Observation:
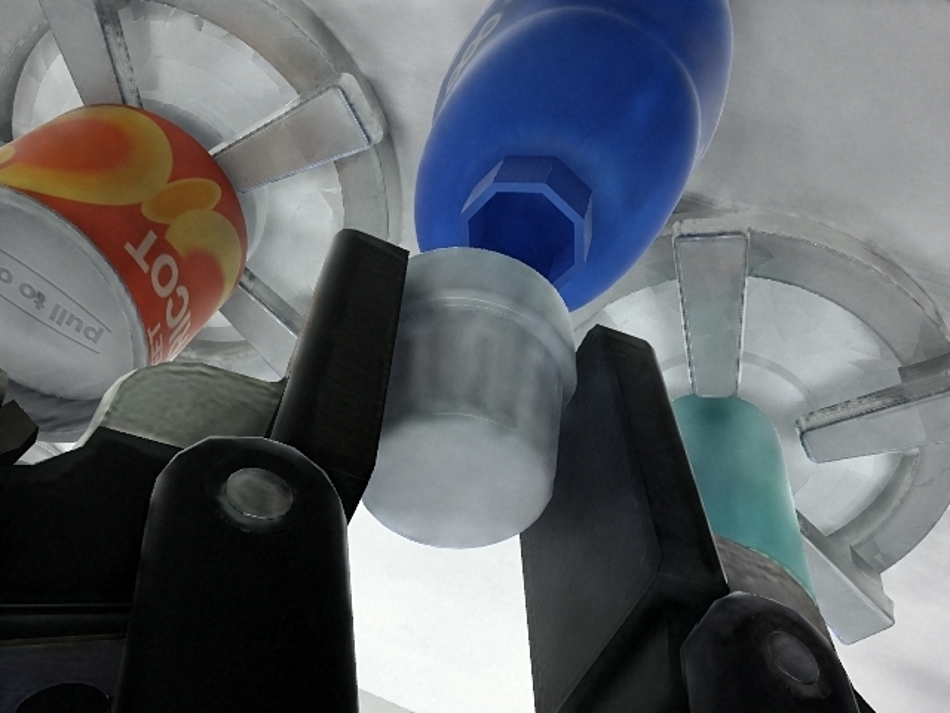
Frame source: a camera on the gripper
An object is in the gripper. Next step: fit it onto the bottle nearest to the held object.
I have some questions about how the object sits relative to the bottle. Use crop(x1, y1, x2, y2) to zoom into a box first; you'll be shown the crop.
crop(230, 70, 810, 650)
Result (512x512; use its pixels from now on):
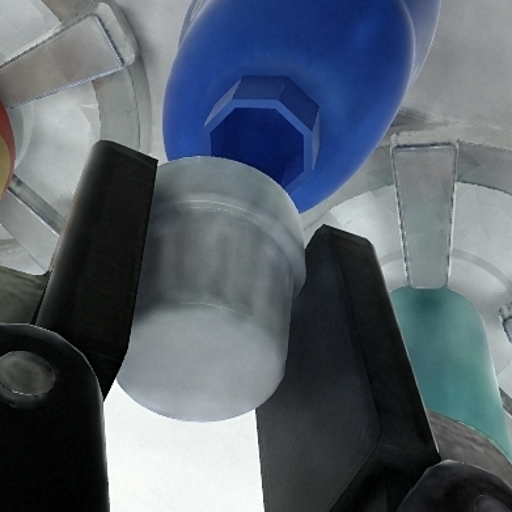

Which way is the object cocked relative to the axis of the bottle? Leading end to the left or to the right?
Left

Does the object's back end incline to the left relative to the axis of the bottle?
No

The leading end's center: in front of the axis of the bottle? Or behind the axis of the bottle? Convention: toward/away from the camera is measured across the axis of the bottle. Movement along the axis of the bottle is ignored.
In front

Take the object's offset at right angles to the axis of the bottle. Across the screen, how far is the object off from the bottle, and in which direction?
1.8 mm to the left

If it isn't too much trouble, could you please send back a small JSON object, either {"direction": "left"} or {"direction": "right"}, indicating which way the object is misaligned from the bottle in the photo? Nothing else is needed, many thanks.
{"direction": "left"}

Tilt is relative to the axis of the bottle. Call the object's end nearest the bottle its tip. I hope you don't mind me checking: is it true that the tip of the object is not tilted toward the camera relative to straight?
No

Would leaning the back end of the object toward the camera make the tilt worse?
No
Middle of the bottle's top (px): (256, 151)
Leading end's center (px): (206, 236)
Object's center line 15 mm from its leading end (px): (200, 314)
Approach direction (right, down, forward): [0.21, -0.51, 0.84]
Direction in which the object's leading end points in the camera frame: [0.04, -0.61, 0.79]
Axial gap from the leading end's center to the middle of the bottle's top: 35.7 mm
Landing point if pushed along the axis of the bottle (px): (254, 128)
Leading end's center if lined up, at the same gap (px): (210, 264)
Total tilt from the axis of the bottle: 12°
